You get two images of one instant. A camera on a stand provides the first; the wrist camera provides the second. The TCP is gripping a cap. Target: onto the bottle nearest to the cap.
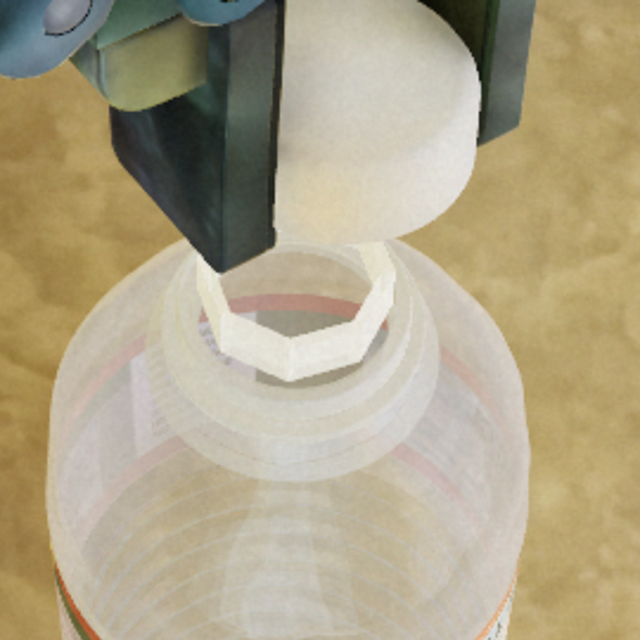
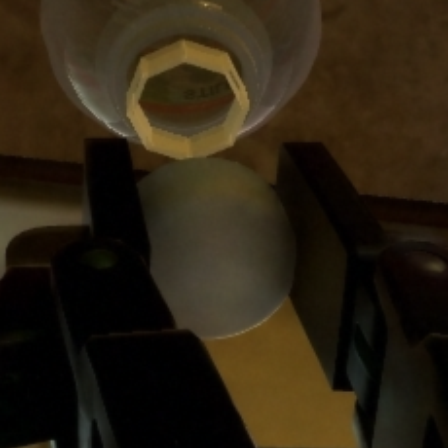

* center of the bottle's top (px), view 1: [296, 264]
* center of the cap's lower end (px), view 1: [342, 143]
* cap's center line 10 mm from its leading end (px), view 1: [347, 78]
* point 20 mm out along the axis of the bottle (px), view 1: [299, 166]
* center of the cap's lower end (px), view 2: [199, 233]
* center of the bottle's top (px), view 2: [187, 110]
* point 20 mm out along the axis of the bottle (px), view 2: [193, 165]
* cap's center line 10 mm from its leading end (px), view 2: [209, 265]
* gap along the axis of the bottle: 31 mm
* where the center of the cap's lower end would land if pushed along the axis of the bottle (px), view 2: [190, 139]
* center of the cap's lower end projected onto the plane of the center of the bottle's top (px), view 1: [334, 298]

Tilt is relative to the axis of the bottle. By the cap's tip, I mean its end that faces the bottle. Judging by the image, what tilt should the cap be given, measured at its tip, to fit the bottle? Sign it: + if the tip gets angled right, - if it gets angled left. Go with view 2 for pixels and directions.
6°

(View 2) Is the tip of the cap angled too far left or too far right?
Too far left

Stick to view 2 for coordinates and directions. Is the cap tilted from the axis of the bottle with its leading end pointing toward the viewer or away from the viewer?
away

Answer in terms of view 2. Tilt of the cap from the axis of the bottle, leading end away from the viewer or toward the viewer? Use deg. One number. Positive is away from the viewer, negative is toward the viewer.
5

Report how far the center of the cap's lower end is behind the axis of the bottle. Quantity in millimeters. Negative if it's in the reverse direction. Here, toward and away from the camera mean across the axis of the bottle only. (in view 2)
6

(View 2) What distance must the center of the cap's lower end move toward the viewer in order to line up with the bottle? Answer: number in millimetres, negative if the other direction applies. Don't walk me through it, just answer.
6
